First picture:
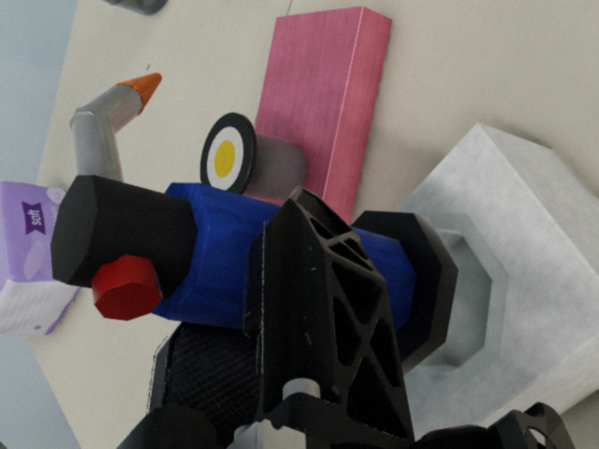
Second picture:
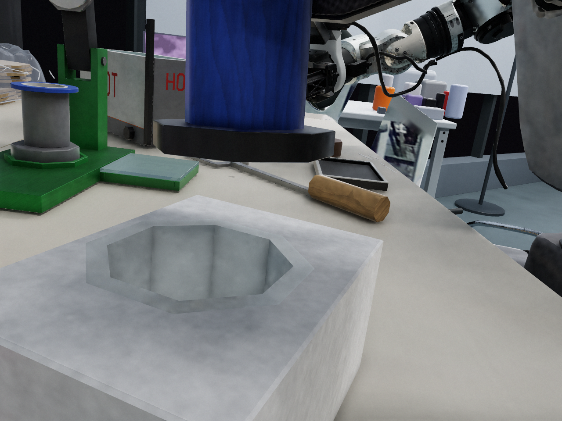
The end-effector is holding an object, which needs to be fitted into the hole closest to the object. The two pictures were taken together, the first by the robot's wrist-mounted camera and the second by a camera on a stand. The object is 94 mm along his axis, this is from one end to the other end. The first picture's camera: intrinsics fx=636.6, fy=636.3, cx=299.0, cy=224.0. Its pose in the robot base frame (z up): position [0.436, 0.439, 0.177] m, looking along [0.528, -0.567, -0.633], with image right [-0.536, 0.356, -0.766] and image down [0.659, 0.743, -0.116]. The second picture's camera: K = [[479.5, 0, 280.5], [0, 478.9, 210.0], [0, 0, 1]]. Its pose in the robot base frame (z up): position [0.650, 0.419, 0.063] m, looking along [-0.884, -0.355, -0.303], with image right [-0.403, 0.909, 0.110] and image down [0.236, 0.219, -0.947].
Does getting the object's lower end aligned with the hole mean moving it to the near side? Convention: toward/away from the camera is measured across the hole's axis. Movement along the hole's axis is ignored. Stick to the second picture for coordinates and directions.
Yes
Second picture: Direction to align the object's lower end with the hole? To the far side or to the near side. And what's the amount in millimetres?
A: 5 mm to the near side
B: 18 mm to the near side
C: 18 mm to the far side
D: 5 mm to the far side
A
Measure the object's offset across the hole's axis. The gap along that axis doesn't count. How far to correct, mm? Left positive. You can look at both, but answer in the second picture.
10 mm
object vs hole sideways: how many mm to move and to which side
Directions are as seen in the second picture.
10 mm, left
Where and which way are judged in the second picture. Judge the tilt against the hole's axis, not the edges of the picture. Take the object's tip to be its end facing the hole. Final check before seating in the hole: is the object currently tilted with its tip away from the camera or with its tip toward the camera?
It is tilted with its tip 5° toward the camera.
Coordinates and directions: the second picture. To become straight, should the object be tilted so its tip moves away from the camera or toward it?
It should be tilted so its tip moves away from the camera.
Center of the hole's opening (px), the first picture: (425,300)
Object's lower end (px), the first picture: (389,293)
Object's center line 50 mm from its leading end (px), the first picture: (249,264)
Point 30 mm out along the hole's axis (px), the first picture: (362,296)
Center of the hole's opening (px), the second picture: (200,255)
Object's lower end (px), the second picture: (243,150)
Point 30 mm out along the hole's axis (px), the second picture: (207,151)
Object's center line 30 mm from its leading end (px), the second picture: (247,36)
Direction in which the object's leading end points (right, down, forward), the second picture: [-0.06, 0.97, 0.23]
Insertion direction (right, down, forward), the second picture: [-0.11, 0.95, 0.30]
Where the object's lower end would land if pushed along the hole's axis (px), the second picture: (234,250)
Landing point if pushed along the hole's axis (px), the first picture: (452,297)
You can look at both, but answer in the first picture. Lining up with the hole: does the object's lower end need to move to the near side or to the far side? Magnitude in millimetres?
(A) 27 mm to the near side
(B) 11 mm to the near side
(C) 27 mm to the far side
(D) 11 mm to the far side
D
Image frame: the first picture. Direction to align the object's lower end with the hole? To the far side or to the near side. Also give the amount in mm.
Far side, 11 mm
